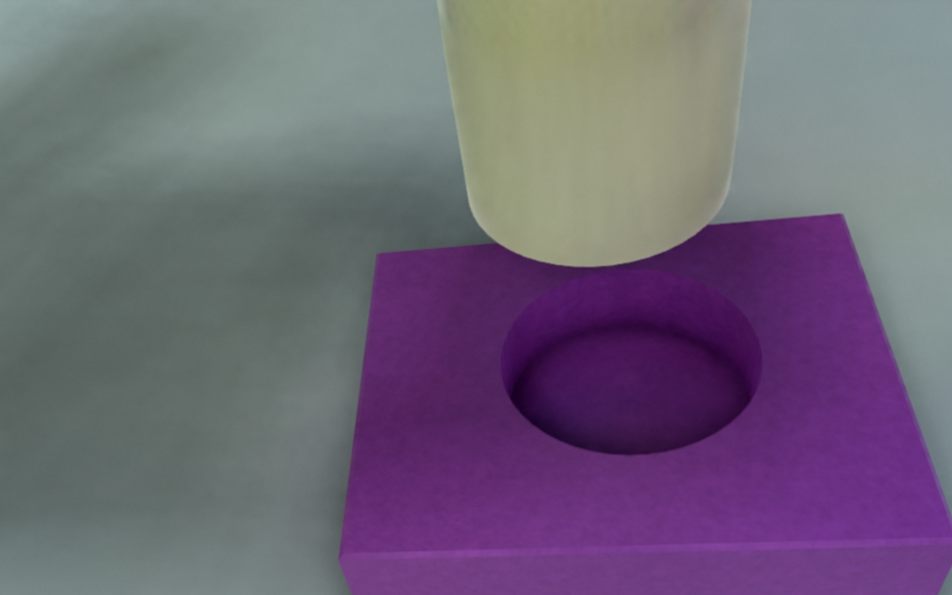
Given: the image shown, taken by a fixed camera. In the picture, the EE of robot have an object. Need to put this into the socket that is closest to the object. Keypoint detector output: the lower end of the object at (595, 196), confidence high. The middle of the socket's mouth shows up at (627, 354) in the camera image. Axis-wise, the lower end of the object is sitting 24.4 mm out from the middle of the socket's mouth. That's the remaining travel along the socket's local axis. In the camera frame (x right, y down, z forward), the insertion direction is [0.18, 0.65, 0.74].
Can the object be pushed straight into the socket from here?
Not yet. Shift the object 4.0 mm right and 3.8 mm towards the camera. Then slide it straight in.
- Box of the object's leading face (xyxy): [477, 127, 720, 276]
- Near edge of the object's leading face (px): (594, 277)
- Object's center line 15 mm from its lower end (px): (593, 89)
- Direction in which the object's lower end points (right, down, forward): [0.18, 0.65, 0.74]
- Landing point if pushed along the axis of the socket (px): (597, 335)
